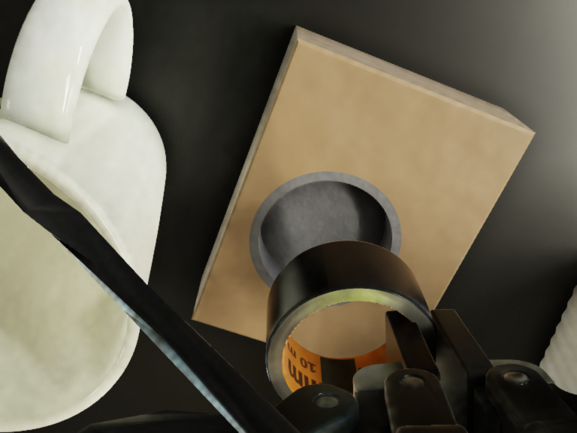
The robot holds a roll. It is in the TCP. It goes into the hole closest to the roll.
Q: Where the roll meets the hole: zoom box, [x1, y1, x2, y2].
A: [190, 140, 470, 420]
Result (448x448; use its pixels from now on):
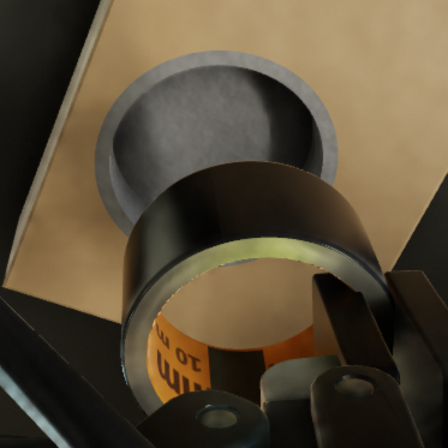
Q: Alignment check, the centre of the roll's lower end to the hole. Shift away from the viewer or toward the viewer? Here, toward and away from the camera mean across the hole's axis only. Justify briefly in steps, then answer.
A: Leading end at [245, 268], hole at [216, 165]
Gap along the axis ≈ 40.3 mm
Pushed straight in, it lands at [230, 171]
Its miss has a component of 8.4 px away from the viewer
Scale that way ≈ 3.87 px/mm
Offset = 8.4 / 3.87 = 2.2 mm
Final answer: toward
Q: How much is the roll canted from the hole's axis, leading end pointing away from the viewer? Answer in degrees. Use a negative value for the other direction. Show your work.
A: If it were straight, the roll would be seen about 33° from end-on
It's seen about 34° from end-on
Its back end leans 34 - 33 = 1° away from the viewer, so its leading end points toward the viewer
Final answer: -1
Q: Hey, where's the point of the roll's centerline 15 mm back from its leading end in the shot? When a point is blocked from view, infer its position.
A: [252, 315]
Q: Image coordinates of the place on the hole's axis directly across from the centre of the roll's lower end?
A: [229, 261]
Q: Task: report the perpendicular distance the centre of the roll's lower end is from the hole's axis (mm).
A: 3.6
